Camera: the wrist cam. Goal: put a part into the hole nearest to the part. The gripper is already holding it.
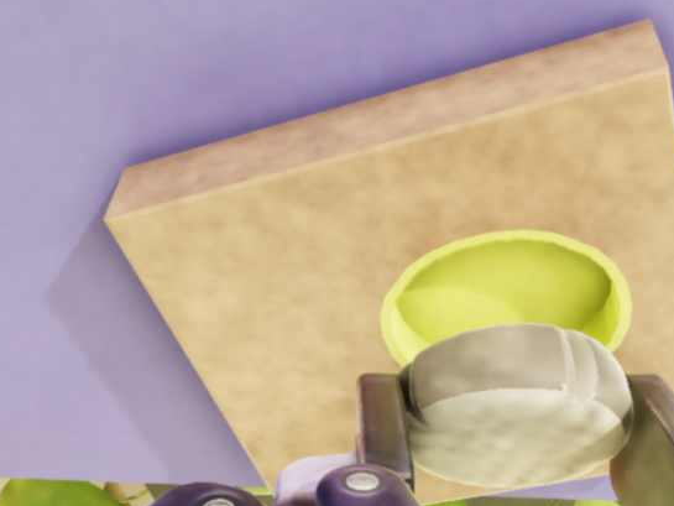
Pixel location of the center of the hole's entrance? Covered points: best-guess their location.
(504, 320)

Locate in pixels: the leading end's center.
(503, 372)

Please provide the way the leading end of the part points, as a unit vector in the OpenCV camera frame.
[0.00, -0.82, 0.58]

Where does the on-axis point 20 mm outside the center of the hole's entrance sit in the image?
(511, 397)

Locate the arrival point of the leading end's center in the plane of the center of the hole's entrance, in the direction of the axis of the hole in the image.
(499, 321)

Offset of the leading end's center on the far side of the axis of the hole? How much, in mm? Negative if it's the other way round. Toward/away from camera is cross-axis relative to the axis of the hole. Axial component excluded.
0

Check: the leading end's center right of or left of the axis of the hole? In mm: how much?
1 mm left

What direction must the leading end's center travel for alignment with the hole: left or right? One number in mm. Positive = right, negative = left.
1

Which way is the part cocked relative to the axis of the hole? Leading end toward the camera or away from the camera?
toward

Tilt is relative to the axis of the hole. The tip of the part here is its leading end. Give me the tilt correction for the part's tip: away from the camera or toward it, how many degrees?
Away from the camera, 12°
